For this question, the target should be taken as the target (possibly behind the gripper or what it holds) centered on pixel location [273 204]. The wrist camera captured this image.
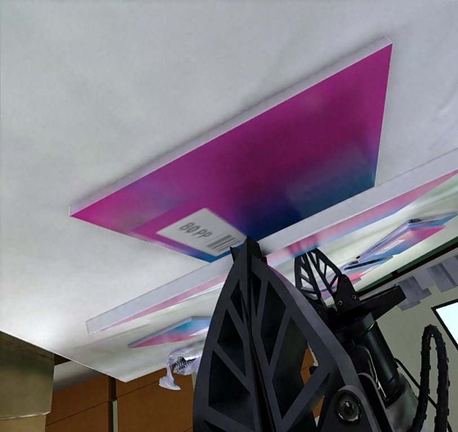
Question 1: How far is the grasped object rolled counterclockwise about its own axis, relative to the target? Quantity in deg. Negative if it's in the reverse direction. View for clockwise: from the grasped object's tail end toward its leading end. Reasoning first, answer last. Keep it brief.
Across its leading end, its midline runs from [188, 290] to [411, 190]
Matched to the target, that would run from [183, 292] to [408, 193]
So it's rolled about 5° counterclockwise
=> 5
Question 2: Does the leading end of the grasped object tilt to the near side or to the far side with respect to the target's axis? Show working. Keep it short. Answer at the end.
If it were straight, the grasped object would be seen about 70° from end-on
It's seen about 85° from end-on
Its tail end leans 85 - 70 = 15° to the far side, so its leading end points to the near side
=> Near side
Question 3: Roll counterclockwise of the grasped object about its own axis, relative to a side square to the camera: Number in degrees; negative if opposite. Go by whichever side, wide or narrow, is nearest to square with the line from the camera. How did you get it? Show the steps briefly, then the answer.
Across its leading end, its midline runs from [188, 290] to [411, 190]
Square to the camera, that would run from [173, 294] to [401, 197]
So it's rolled about 13° counterclockwise
=> 13
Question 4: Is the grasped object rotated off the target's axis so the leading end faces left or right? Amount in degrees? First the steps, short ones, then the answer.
Leading end at [289, 245]
10 mm back along its center line: [294, 257]
If it were straight, that would be at [294, 256]
The difference has a component of 0.1 px right
At about 1.29 px/mm, that's 0.1 / 1.29 = 0.1 mm
Its tail end leans asin(0.1 / 10) = 1° that way, so its leading end points left
=> Left, 1°
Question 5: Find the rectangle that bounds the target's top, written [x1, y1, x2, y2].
[67, 41, 393, 268]
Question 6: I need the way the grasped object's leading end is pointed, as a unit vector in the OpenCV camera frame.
[-0.39, -0.90, 0.20]
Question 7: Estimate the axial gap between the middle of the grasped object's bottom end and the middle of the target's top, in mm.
39.9 mm
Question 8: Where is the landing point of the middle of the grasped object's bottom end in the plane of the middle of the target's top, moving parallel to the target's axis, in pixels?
[273, 204]
